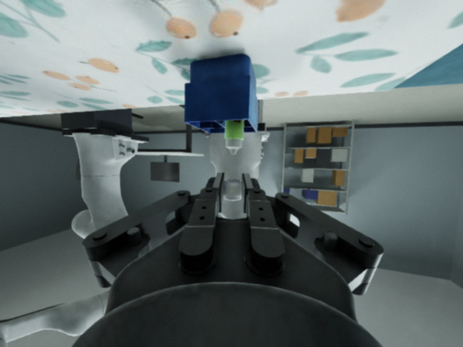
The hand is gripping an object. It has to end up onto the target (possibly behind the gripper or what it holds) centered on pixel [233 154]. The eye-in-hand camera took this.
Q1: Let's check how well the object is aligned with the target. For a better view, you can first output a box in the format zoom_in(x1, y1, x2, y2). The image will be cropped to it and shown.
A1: zoom_in(190, 120, 290, 220)
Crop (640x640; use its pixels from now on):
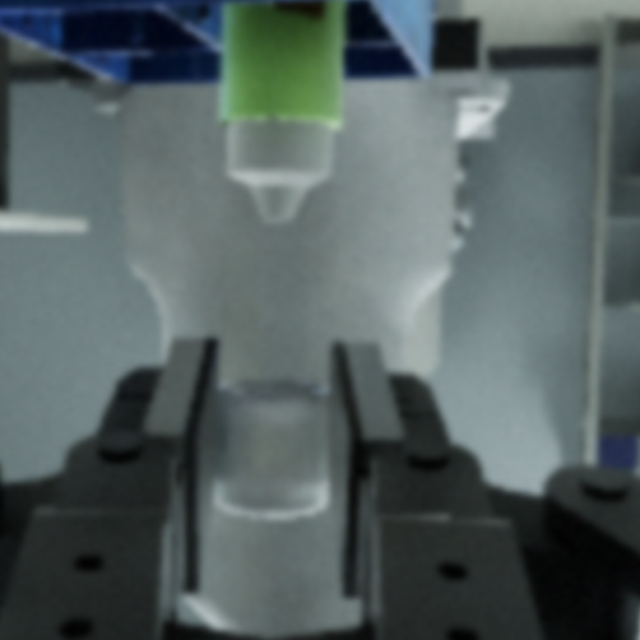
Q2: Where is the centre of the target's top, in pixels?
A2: x=278, y=218
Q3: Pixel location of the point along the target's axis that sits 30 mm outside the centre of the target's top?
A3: x=273, y=419
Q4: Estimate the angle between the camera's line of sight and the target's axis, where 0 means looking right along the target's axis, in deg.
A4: 87.6
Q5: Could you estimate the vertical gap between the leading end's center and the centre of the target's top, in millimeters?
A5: 26
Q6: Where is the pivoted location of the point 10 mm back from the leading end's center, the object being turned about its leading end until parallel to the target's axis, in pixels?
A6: x=271, y=451
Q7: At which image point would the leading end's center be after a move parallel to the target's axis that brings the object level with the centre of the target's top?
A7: x=277, y=219
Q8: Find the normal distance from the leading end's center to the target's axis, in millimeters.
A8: 4
